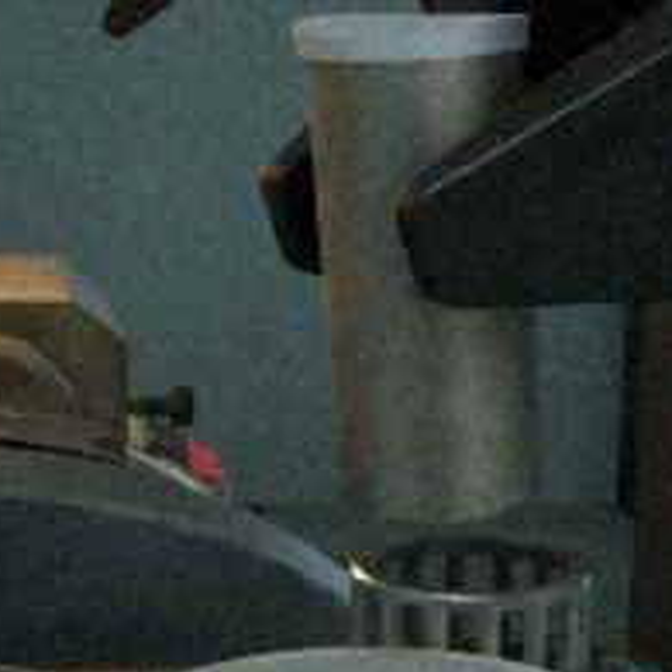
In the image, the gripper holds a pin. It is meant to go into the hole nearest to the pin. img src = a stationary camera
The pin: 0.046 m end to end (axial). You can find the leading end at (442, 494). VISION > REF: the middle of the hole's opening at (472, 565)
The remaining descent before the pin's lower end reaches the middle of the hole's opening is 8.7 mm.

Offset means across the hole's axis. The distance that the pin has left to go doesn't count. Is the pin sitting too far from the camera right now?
No
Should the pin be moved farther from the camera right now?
Yes
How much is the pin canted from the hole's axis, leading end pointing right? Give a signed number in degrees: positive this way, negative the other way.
5
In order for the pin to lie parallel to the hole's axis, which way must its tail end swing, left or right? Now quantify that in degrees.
Right, 5 degrees
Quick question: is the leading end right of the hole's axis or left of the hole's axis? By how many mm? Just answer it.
Left, 3.2 mm
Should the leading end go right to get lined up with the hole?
Yes
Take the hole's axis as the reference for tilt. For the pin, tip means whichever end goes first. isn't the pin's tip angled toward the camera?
no
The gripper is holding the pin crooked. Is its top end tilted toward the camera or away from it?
toward
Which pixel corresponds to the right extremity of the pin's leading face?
(543, 489)
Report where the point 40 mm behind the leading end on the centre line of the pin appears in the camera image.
(415, 82)
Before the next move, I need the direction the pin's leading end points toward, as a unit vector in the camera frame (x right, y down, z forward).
[0.04, 0.95, 0.30]
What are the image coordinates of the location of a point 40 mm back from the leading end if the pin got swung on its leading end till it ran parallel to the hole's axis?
(456, 80)
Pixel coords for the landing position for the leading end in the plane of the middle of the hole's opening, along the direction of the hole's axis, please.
(440, 579)
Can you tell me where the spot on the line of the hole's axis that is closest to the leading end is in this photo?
(475, 482)
